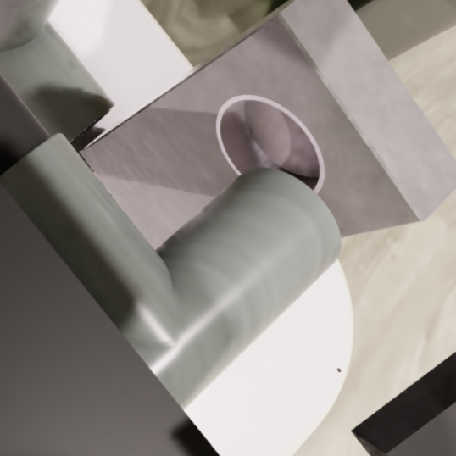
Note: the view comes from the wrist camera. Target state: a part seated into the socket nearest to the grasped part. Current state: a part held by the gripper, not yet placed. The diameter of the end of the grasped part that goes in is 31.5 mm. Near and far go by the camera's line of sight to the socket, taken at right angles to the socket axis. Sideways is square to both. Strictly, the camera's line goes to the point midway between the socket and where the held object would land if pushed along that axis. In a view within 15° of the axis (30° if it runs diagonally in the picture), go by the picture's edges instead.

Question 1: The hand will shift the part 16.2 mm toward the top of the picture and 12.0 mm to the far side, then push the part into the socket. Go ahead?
Yes. It's already straight, so go ahead.
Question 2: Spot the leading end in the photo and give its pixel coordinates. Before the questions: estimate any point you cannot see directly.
(286, 218)
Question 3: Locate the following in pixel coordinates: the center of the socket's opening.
(267, 151)
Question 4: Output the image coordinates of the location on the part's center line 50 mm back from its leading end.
(148, 346)
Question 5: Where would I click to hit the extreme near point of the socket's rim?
(295, 121)
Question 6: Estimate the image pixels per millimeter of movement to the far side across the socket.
2.3
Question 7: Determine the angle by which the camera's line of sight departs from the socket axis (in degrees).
54°
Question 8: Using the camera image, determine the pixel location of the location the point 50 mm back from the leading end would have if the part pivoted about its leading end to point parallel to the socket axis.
(151, 348)
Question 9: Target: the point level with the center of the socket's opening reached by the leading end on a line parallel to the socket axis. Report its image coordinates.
(333, 173)
